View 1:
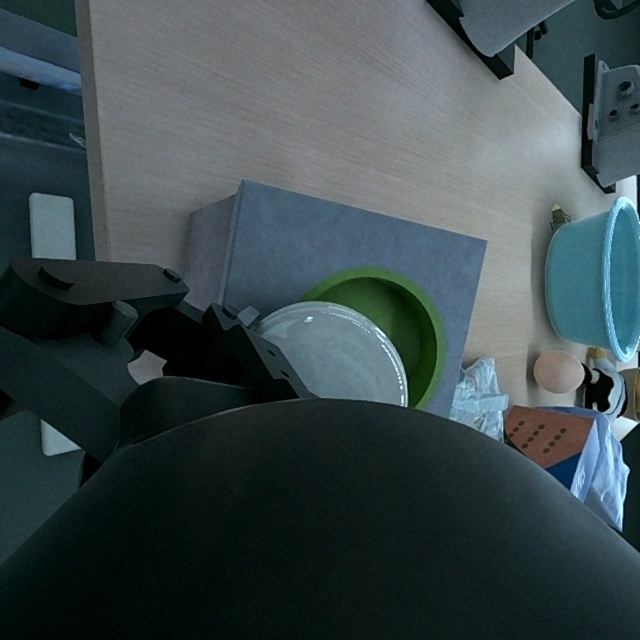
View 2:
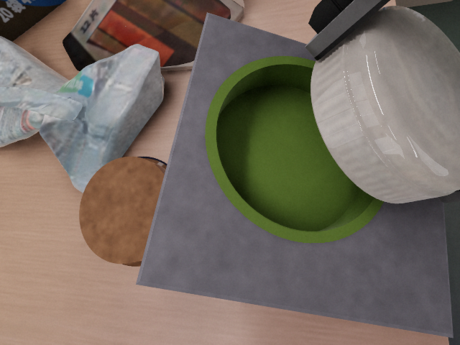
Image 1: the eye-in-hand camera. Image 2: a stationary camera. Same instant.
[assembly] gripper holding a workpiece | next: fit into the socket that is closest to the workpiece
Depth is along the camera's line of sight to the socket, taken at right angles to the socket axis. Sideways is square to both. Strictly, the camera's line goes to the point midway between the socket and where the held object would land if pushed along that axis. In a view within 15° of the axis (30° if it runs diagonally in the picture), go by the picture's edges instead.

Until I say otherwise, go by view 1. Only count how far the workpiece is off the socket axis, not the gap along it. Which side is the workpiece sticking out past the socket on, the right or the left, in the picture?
left
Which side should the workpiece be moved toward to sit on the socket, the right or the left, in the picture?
right
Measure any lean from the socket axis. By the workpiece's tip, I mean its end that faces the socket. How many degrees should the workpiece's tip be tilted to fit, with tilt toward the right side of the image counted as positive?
-15°
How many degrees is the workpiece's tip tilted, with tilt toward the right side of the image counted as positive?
15°
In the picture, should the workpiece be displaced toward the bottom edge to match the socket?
No
